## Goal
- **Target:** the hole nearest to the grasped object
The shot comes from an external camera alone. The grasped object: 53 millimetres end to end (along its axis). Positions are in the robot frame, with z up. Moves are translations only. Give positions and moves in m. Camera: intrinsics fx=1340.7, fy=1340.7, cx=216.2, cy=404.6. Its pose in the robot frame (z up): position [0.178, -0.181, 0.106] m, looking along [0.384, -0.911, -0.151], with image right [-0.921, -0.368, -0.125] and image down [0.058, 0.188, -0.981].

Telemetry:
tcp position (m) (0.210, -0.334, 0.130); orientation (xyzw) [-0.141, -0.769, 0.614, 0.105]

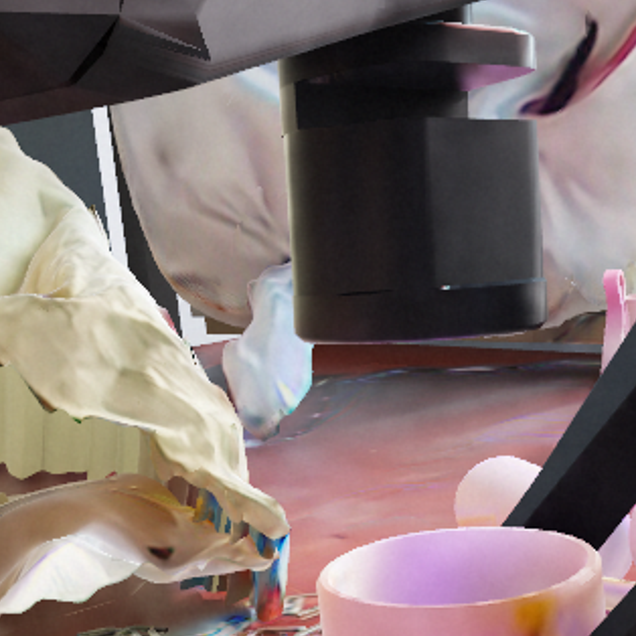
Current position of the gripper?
(0.210, -0.334, 0.130)
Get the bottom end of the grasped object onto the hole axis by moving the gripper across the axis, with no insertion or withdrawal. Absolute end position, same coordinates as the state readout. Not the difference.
(0.208, -0.333, 0.130)
